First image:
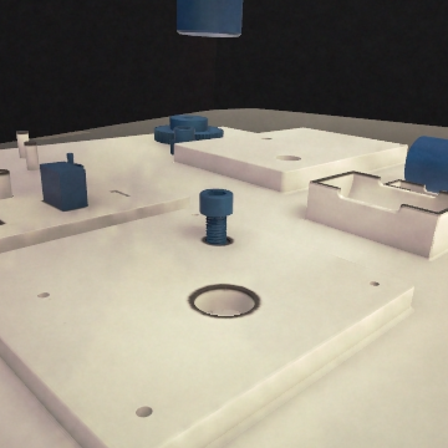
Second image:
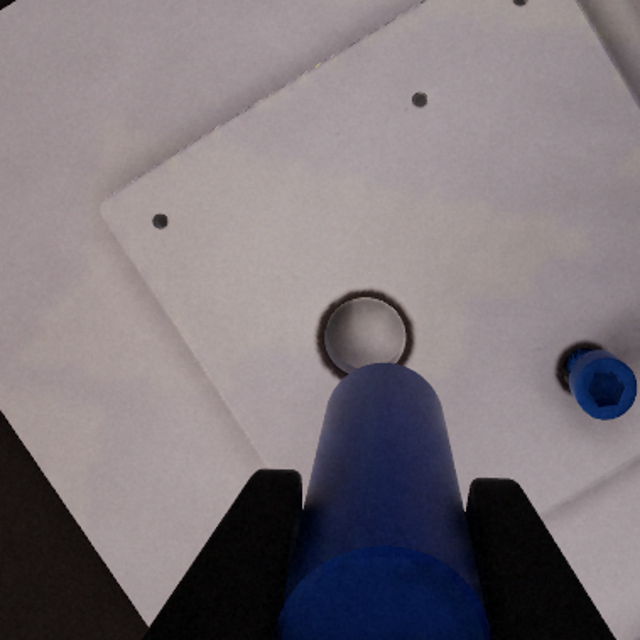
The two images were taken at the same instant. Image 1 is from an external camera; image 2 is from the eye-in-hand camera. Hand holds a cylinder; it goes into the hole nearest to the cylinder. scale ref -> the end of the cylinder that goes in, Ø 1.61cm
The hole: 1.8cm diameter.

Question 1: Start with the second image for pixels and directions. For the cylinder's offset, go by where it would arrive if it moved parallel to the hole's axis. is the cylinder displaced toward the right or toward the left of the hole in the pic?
toward the right
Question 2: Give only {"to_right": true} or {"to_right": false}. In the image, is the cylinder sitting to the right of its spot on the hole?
{"to_right": true}
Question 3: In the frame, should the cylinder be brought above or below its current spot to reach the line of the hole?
Below
